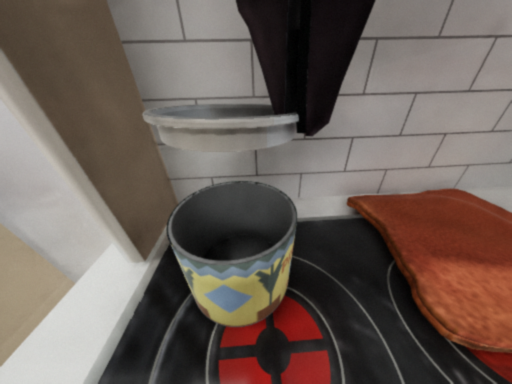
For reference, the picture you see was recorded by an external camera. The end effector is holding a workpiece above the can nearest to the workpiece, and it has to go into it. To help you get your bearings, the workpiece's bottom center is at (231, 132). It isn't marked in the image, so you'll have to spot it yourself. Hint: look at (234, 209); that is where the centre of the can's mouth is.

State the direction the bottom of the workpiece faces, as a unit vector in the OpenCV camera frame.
[0.00, 0.85, 0.53]
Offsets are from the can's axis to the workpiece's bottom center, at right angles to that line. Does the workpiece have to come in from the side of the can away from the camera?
Yes
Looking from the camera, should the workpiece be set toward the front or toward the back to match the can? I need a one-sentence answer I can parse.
It should be set toward the front.
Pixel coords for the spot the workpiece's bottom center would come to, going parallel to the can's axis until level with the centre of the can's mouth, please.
(237, 196)
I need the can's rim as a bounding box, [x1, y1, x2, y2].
[172, 182, 292, 259]
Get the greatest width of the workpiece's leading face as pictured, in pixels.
134 px
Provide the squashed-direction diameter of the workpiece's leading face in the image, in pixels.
30 px
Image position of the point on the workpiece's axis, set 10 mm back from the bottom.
(229, 108)
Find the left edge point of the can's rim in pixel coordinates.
(173, 216)
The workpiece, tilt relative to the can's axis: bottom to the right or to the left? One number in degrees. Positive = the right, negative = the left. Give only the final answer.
-1
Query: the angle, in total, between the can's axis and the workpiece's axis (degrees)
1°
